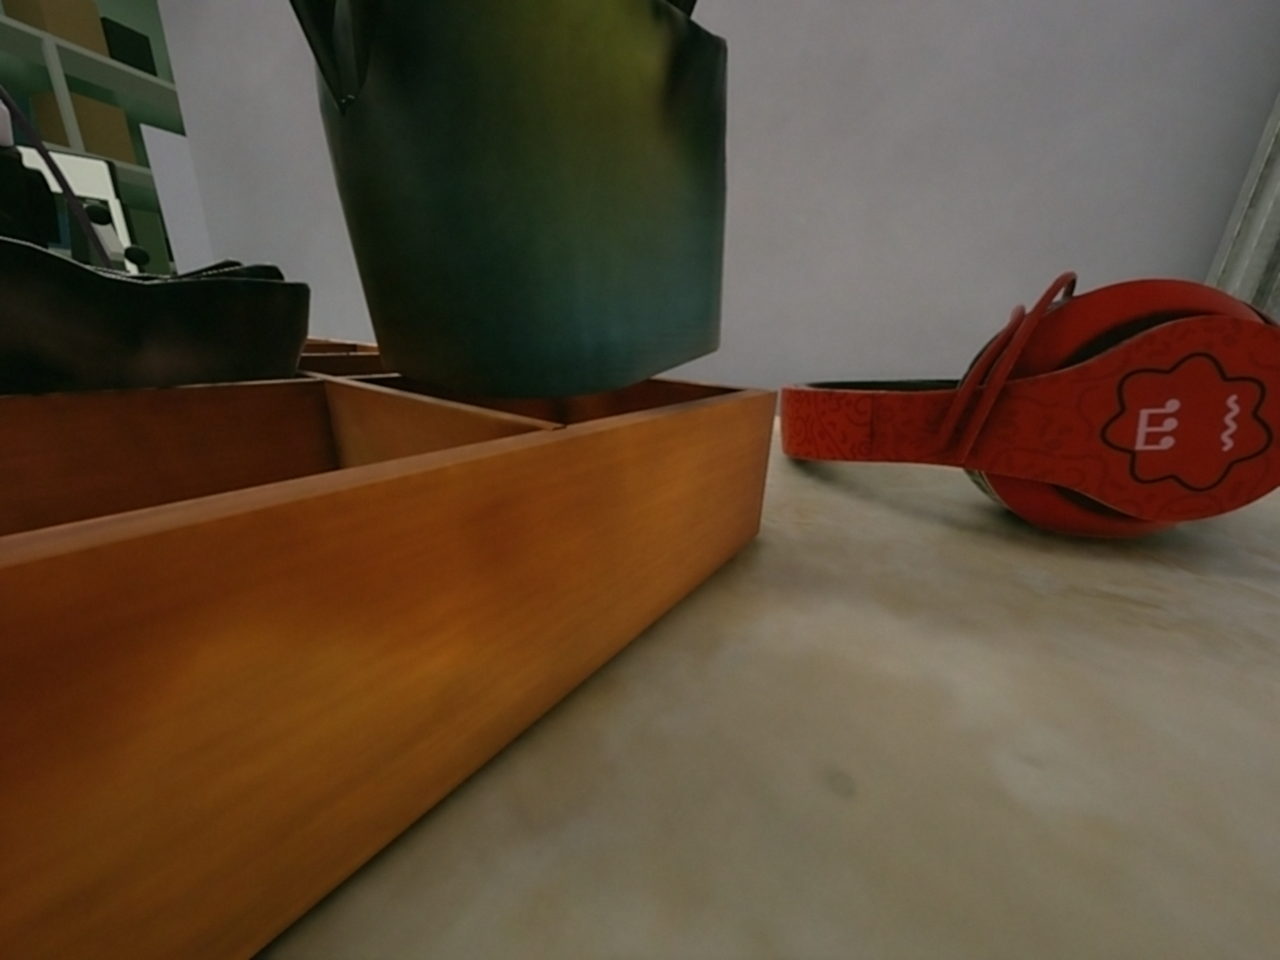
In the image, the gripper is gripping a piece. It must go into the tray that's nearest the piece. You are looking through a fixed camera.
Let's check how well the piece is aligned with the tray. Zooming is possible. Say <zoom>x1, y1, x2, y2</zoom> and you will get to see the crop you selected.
<zoom>140, 0, 870, 730</zoom>
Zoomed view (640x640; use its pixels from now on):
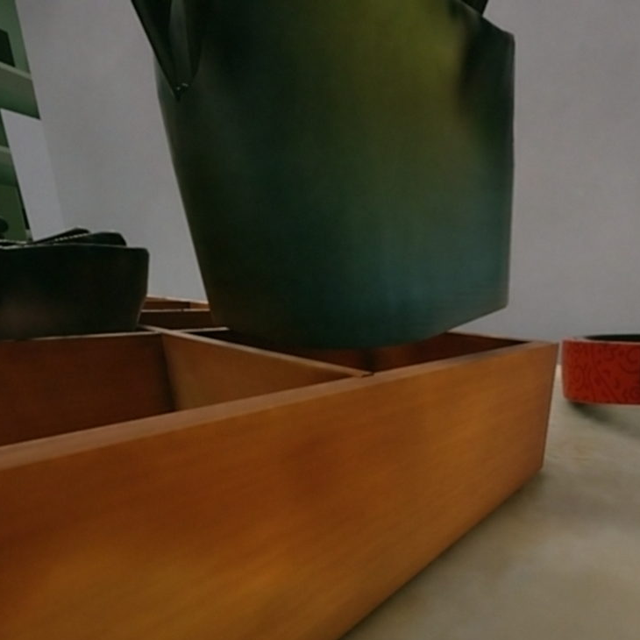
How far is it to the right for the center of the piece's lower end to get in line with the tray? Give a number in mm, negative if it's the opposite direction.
-0.4
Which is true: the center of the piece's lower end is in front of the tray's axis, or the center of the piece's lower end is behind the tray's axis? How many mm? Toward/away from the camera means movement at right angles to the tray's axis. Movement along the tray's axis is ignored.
Can't tell exactly from this view: somewhere between 2.0 mm in front and 10.0 mm behind. I'd look again from closer, or from another side.
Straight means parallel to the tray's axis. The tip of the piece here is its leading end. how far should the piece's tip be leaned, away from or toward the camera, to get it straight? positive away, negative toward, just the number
-8°
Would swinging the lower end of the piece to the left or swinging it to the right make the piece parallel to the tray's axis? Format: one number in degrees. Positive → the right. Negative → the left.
-5
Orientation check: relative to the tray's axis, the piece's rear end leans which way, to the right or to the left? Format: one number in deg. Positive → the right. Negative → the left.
-5
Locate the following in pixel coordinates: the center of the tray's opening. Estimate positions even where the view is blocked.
(366,337)
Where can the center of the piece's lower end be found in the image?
(367,309)
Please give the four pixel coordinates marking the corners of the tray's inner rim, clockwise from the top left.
(173,332), (366,322), (533,342), (366,374)
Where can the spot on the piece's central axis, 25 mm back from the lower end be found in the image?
(358,222)
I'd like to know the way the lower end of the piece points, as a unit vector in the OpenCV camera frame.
[0.02, 0.89, 0.45]
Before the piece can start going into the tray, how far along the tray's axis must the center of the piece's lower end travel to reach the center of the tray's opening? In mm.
9.0 mm
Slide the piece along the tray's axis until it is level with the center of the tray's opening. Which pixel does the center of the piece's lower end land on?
(367,337)
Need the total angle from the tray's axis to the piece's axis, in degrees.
9
